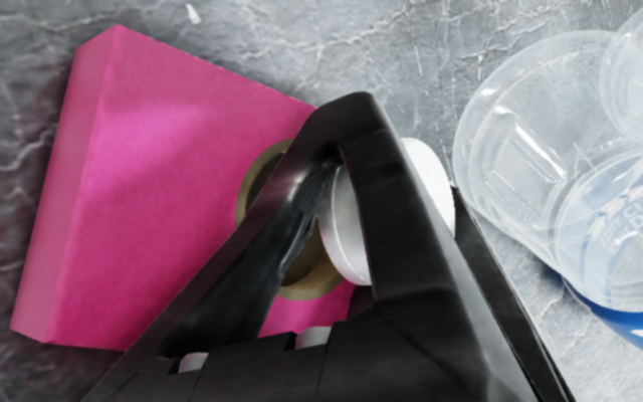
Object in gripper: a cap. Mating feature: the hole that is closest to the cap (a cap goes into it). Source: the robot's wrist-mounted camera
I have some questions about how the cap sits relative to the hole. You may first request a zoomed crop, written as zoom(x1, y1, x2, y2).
zoom(100, 0, 420, 320)
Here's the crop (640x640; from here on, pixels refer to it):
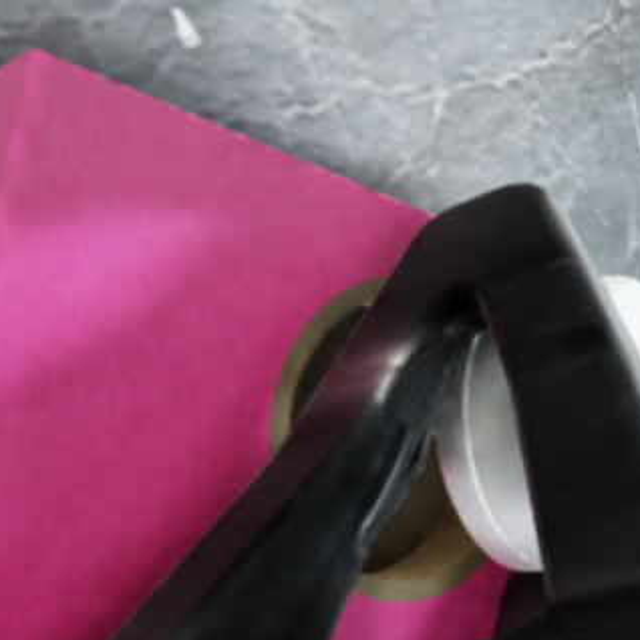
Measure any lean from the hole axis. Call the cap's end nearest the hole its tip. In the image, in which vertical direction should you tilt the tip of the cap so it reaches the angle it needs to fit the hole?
Up
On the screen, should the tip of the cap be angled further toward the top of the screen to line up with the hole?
Yes
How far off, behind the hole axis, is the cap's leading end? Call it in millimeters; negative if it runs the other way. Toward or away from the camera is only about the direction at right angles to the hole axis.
6.7
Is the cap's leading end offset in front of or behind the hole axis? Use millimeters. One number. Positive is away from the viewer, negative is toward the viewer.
6.7
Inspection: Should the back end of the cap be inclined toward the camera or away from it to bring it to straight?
The back end should be inclined 14° toward the camera.
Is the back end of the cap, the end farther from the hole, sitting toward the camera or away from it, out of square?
Away from it
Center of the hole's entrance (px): [409, 438]
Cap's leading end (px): [516, 433]
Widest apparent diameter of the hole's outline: 285 px
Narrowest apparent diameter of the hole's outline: 225 px
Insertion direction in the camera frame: [-0.63, 0.04, 0.77]
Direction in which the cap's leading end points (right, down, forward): [-0.79, 0.13, 0.59]
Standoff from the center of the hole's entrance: 10.4 mm
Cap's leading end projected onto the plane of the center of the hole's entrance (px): [455, 434]
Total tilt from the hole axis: 15°
